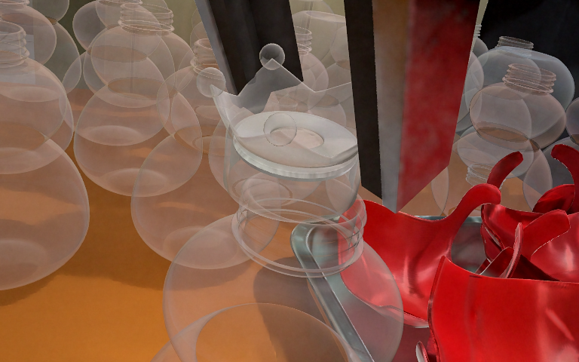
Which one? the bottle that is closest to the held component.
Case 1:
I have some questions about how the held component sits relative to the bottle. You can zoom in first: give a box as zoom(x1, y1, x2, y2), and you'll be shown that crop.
zoom(140, 60, 430, 350)
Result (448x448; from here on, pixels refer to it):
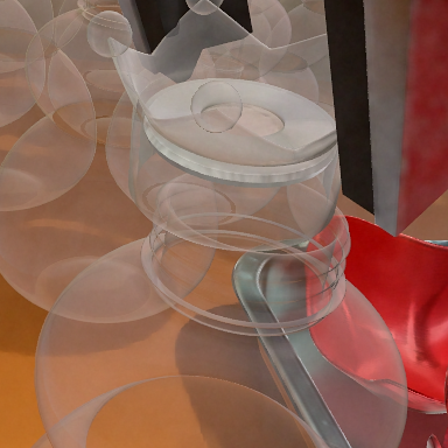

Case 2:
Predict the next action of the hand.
Swing the held component's top 8° away from the viewer, pivoting on its lower end. Shift the held component 4.6 mm to the right and 1.2 mm away from the viewer. Then guide it straight on.

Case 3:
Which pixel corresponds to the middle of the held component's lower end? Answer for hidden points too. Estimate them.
x=232, y=188

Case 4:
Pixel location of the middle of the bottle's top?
x=253, y=207

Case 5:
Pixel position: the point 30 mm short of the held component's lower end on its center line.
x=254, y=38

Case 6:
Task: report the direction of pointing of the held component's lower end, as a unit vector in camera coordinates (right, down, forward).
[-0.12, 0.83, 0.54]

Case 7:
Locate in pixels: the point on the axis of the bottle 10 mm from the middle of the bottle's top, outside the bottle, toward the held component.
x=263, y=159

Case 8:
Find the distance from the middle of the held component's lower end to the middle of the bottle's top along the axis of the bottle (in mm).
3.6 mm

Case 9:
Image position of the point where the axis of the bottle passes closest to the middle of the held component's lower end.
x=257, y=190

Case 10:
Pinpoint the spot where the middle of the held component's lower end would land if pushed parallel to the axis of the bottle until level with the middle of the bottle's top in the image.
x=229, y=205
